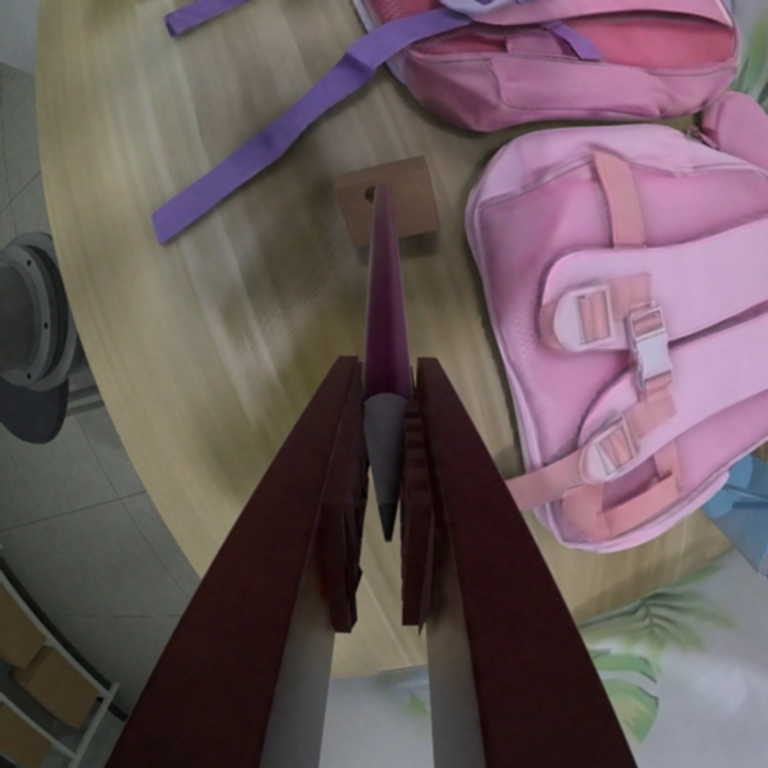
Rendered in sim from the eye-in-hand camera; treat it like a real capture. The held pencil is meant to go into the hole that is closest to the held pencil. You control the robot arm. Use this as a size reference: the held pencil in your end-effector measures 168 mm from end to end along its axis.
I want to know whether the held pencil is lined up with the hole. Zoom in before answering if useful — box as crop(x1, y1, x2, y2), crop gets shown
crop(340, 130, 440, 230)
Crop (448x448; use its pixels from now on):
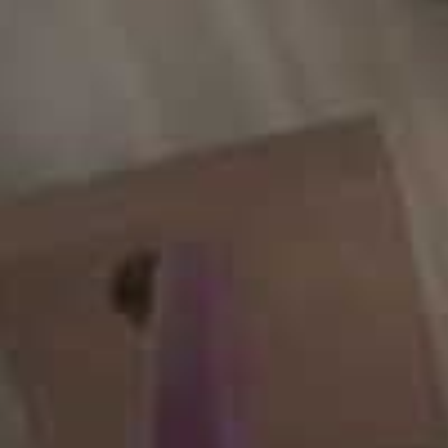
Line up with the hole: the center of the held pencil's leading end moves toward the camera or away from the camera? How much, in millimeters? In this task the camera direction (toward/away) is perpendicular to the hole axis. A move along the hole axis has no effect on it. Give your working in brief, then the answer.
Leading end at (193, 270), hole at (153, 289)
Gap along the axis ≈ 13.7 mm
Pushed straight in, it lands at (191, 228)
Its miss has a component of 60.2 px toward the camera
Scale that way ≈ 7.96 px/mm
Offset = 60.2 / 7.96 = 7.6 mm
So: 7.6 mm away
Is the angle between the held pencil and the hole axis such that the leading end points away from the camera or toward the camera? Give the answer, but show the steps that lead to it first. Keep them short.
If it were straight, the held pencil would be seen about 21° from end-on
It's seen about 12° from end-on
Its rear end leans 21 - 12 = 9° toward the camera, so its leading end points away from the camera
So: Away
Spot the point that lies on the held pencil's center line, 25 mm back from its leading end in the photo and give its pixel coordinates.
(194, 326)
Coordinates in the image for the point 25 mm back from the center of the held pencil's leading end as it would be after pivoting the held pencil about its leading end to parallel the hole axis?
(197, 364)
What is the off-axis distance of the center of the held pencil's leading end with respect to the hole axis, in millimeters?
8.7
